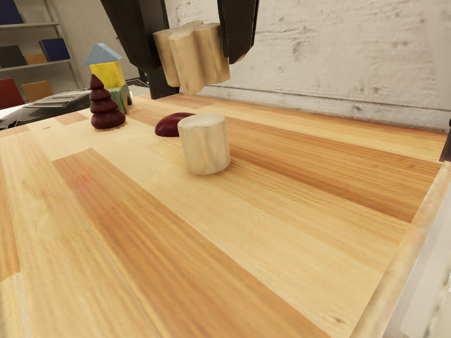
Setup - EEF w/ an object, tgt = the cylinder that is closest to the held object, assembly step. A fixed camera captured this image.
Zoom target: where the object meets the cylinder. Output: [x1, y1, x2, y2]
[100, 0, 300, 200]
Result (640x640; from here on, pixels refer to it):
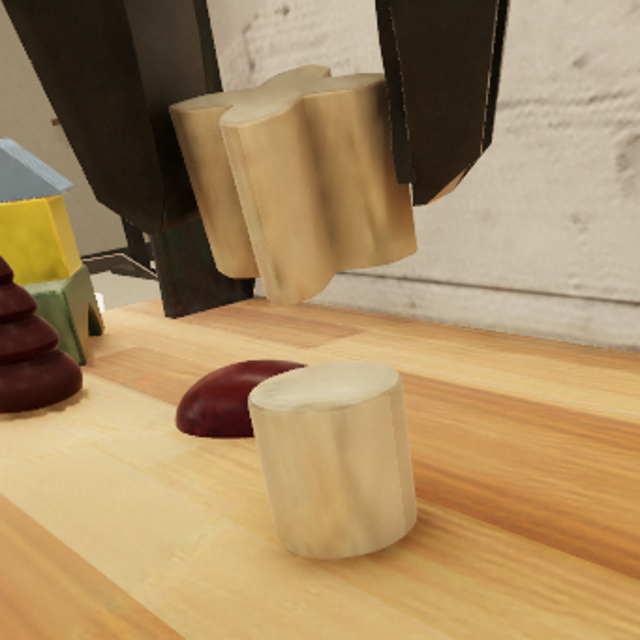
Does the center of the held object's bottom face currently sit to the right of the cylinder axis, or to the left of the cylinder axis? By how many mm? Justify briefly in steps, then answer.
Bottom at (315, 261), cylinder at (324, 383)
Gap along the axis ≈ 23.1 mm
Pushed straight on, it lands at (336, 398)
Its miss has a component of 10.1 px to the right
Scale that way ≈ 5.56 px/mm
Offset = 10.1 / 5.56 = 1.8 mm
Answer: 1.8 mm right
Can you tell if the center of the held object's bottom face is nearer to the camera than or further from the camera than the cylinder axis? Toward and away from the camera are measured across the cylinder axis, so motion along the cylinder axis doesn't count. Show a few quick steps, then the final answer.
Bottom at (315, 261), cylinder at (324, 383)
Gap along the axis ≈ 23.1 mm
Pushed straight on, it lands at (336, 398)
Its miss has a component of 16.7 px nearer to the camera
Scale that way ≈ 1.71 px/mm
Offset = 16.7 / 1.71 = 9.8 mm
Answer: nearer
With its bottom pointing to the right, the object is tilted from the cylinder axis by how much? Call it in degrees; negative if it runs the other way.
4
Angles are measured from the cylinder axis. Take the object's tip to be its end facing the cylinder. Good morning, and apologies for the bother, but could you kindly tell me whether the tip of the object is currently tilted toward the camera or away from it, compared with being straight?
Away
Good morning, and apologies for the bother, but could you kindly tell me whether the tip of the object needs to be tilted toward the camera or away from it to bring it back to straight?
Toward
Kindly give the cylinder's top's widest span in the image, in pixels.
156
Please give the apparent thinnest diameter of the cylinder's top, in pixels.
47
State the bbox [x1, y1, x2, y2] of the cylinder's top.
[246, 360, 401, 411]
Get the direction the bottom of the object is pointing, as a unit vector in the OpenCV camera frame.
[0.14, 0.75, 0.65]
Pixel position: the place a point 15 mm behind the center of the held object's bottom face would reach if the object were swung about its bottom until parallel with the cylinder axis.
(299, 158)
